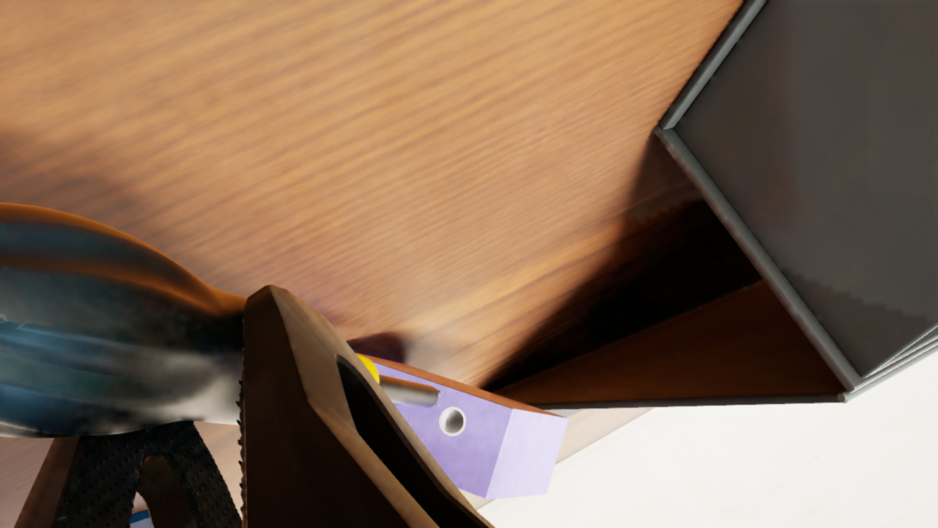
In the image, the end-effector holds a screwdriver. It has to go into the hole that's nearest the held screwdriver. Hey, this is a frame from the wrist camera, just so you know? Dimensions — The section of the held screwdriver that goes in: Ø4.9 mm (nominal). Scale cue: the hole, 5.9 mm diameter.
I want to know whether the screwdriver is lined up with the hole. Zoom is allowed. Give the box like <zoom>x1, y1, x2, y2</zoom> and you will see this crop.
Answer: <zoom>320, 318, 530, 528</zoom>
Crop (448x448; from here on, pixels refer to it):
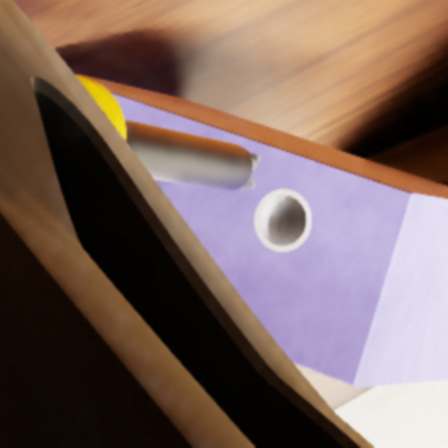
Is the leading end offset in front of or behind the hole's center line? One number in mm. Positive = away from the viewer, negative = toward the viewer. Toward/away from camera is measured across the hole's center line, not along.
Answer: -4.0
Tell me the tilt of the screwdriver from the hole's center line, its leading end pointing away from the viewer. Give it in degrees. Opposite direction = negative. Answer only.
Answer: 5
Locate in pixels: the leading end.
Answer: (248, 170)
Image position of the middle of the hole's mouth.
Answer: (282, 220)
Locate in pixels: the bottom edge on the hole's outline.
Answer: (279, 245)
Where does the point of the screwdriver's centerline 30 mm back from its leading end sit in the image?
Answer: (145, 151)
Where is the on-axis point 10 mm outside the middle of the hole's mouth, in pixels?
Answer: (248, 216)
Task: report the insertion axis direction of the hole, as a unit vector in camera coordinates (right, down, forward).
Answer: [0.37, 0.20, 0.91]
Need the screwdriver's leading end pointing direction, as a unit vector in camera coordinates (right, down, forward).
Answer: [0.29, 0.20, 0.94]
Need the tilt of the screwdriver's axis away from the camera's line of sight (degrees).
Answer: 19°
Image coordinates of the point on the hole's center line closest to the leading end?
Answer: (208, 211)
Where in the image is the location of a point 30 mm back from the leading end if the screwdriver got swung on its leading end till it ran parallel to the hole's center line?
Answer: (120, 148)
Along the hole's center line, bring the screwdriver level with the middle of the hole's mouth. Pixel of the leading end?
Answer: (320, 182)
